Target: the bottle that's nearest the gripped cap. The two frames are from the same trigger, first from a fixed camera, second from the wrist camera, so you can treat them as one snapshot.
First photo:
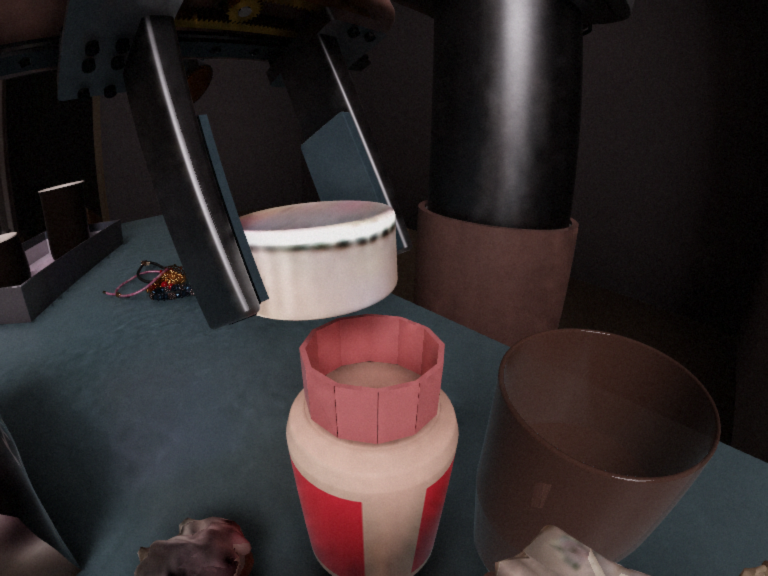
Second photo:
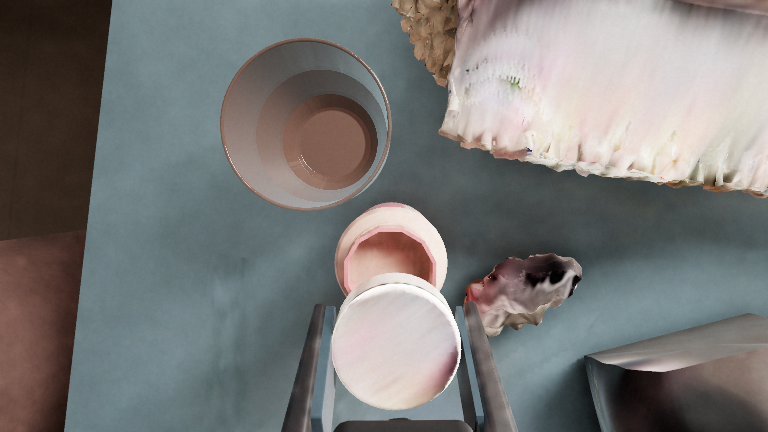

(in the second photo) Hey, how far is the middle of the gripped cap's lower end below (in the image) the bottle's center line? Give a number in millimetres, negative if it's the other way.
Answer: 17.4
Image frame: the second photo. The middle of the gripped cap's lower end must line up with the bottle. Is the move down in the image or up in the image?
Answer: Up
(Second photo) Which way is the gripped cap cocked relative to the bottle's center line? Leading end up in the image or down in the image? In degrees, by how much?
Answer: Up, 4°
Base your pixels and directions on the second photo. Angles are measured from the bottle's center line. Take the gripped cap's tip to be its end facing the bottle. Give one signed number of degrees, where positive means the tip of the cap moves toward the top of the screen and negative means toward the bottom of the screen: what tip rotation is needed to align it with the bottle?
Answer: -4
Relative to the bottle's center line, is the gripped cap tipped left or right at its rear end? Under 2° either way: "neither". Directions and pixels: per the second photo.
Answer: neither
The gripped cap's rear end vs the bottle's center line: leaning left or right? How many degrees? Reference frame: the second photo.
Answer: Right, 1°
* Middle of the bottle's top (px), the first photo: (372, 346)
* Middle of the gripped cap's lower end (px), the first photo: (316, 286)
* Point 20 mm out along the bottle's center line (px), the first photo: (373, 268)
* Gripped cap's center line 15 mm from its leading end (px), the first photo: (310, 228)
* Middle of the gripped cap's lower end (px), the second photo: (395, 328)
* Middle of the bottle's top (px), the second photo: (390, 273)
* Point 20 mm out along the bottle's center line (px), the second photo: (389, 284)
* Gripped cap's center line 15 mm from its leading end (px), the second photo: (395, 345)
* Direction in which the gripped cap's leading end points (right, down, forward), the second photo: [0.00, -0.13, 0.99]
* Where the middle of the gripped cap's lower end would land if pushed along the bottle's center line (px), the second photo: (395, 320)
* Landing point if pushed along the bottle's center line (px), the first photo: (318, 325)
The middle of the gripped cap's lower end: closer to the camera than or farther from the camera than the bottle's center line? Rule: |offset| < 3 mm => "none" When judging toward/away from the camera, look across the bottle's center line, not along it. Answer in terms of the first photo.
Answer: Farther
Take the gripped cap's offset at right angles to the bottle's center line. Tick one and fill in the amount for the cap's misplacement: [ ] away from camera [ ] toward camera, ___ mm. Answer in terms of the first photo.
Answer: Away from camera, 11.2 mm
